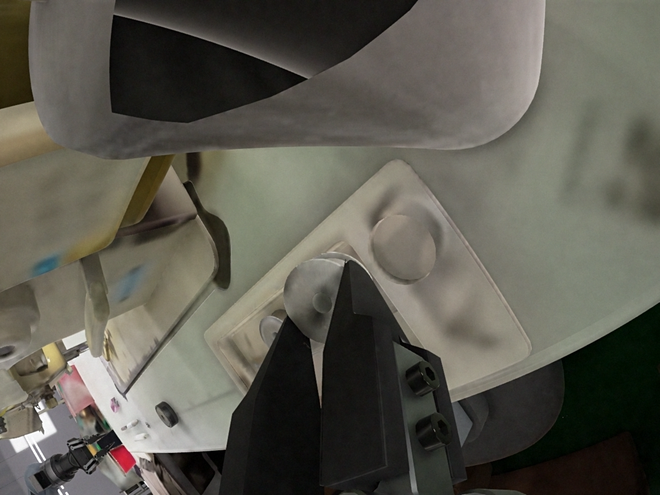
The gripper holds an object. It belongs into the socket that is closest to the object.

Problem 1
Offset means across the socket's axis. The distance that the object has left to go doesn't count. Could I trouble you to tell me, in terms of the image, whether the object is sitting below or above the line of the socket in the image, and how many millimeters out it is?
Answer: Below, 5.0 mm
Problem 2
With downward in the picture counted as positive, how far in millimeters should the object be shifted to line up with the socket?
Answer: -5.0 mm
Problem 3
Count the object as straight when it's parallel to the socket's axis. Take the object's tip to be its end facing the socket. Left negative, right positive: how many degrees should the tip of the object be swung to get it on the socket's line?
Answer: 7°
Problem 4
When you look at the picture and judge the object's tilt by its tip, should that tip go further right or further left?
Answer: The tip should go further right.
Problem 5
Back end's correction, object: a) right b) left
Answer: b
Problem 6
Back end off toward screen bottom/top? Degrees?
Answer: Toward screen top, 7°
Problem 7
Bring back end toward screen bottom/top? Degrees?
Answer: Toward screen bottom, 7°
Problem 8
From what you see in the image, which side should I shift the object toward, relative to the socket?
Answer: The right
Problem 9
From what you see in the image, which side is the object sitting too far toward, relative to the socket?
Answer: The left
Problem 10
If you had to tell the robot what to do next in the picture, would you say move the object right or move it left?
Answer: I'd say move it right.
